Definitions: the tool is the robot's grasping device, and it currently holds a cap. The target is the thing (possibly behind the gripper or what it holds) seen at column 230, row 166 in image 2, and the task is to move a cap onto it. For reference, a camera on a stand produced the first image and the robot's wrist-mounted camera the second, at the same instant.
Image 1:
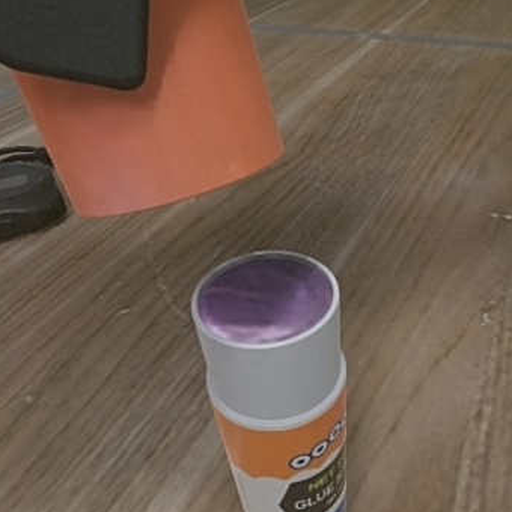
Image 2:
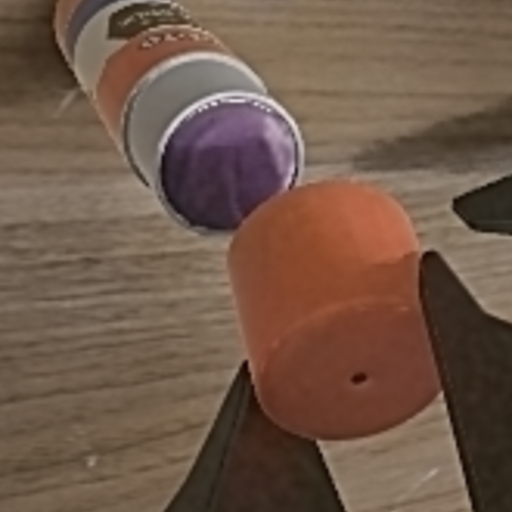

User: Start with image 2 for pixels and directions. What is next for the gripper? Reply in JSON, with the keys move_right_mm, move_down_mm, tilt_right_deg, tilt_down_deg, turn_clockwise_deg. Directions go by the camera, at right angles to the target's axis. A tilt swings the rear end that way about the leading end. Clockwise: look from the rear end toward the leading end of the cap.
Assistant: {"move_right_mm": -6.3, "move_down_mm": -5.9, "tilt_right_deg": 8, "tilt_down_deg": -16, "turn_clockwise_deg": 0}
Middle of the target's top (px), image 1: [265, 293]
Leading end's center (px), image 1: [183, 177]
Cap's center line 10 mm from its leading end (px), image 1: [152, 95]
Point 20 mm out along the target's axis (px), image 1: [249, 184]
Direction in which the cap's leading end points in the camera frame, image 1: [0.23, 0.85, 0.47]
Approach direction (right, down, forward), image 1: [0.03, 0.73, 0.68]
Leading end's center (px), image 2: [320, 254]
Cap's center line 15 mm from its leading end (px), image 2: [343, 327]
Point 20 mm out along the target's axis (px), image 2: [271, 214]
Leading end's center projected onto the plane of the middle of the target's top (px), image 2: [269, 196]
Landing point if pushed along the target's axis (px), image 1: [215, 309]

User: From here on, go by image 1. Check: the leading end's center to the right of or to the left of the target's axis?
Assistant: Left

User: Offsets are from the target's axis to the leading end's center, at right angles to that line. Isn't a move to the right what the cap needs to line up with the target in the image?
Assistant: Yes

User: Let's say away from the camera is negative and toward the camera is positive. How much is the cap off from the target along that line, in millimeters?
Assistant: +1.7 mm

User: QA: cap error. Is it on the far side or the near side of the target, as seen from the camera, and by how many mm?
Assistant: Near side, 1.7 mm

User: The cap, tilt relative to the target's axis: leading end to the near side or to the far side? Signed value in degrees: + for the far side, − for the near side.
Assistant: -16

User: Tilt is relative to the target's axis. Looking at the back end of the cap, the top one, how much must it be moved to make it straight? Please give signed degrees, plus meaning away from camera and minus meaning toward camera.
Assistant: -16°
